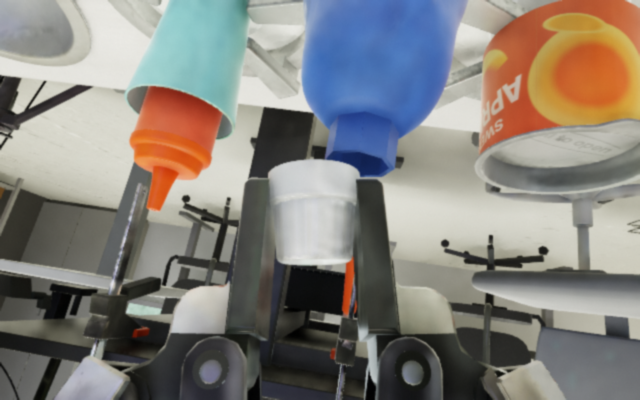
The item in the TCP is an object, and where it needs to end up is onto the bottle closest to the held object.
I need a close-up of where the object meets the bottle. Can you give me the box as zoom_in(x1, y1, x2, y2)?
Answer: zoom_in(180, 20, 470, 310)
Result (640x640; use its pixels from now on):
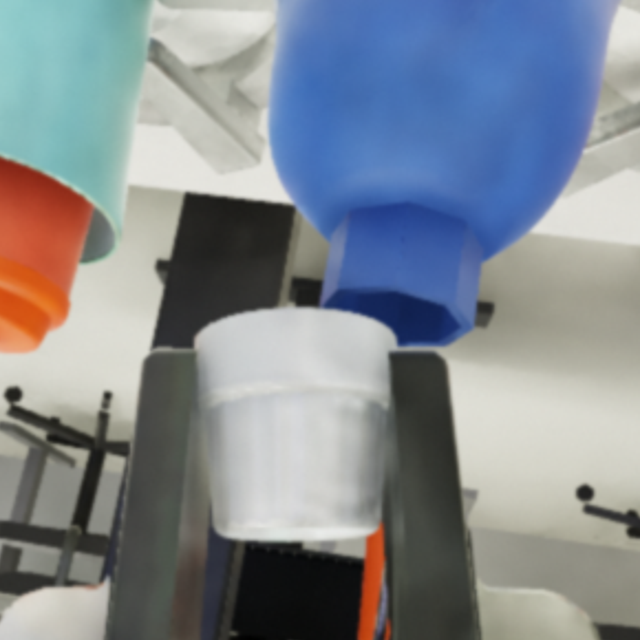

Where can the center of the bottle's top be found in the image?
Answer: (395, 320)

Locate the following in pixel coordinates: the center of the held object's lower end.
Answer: (295, 341)

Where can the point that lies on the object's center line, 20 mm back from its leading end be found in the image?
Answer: (296, 504)

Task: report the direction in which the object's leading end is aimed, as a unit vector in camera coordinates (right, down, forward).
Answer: [-0.01, -0.96, 0.26]

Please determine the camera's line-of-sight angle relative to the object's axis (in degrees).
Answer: 71 degrees

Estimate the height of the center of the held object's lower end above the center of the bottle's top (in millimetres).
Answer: 5.8 mm

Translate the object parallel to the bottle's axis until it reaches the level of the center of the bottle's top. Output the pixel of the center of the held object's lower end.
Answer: (303, 299)

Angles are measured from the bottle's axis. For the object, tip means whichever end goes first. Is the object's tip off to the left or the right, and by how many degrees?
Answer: The left, 10°

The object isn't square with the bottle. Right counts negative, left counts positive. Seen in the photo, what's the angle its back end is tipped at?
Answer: -10°

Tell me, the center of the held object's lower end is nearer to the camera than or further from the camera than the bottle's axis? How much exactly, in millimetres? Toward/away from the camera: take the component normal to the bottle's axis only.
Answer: Nearer, 2.1 mm

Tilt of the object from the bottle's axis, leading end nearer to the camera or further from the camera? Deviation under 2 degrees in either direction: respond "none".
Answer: none

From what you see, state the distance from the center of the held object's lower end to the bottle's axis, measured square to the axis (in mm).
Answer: 12.1 mm

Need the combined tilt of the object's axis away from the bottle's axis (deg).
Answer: 10 degrees
